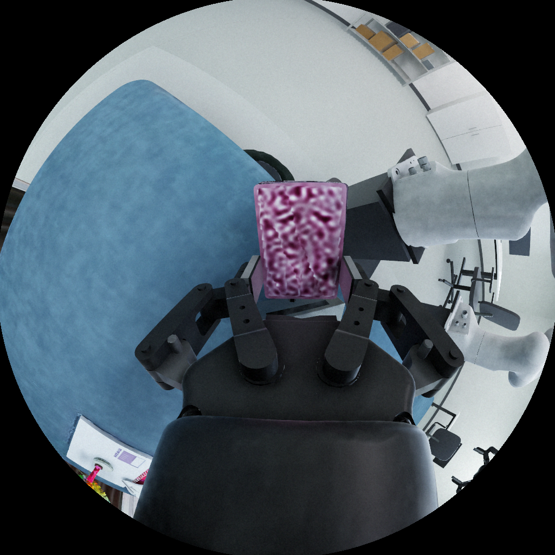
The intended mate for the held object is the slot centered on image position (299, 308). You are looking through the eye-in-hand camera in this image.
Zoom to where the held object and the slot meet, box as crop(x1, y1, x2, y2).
crop(210, 190, 410, 390)
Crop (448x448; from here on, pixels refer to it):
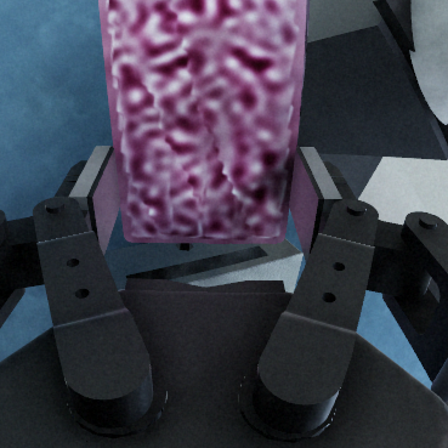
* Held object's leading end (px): [204, 239]
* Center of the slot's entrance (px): [201, 265]
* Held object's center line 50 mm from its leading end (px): [206, 112]
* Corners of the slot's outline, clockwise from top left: [124, 275], [258, 245], [269, 255], [131, 288]
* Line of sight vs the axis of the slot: 55°
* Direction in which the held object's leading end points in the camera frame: [0.05, 0.85, 0.53]
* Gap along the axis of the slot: 16 mm
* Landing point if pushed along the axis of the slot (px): [200, 273]
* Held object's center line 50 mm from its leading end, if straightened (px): [216, 107]
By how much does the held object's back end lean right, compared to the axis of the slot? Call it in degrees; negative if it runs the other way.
-3
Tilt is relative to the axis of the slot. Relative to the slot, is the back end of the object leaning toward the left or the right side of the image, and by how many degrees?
Toward the left side, 3 degrees
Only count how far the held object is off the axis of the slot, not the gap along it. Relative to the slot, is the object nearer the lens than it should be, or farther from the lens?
Nearer
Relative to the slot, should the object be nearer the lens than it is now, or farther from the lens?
Farther
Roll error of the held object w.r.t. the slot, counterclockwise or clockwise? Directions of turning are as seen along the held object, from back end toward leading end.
Clockwise
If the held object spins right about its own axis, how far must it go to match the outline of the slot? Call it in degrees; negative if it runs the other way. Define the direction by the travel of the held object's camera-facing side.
28
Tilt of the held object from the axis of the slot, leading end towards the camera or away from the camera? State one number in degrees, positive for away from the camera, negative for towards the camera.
6
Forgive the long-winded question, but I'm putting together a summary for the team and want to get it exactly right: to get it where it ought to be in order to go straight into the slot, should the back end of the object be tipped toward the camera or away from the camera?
Away
